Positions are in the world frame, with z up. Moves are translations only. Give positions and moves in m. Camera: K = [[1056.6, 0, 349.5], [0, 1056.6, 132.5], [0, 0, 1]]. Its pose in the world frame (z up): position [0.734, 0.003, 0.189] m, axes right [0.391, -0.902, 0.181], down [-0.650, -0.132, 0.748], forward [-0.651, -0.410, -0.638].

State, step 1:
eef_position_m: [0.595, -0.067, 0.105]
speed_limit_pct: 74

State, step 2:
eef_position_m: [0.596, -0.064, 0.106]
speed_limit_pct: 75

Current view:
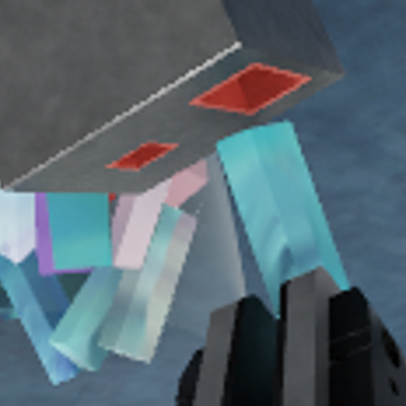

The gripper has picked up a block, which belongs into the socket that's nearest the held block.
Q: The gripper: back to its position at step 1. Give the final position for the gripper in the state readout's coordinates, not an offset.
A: [0.595, -0.067, 0.105]
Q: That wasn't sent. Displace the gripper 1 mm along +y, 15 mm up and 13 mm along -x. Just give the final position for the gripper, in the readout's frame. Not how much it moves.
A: [0.583, -0.063, 0.121]
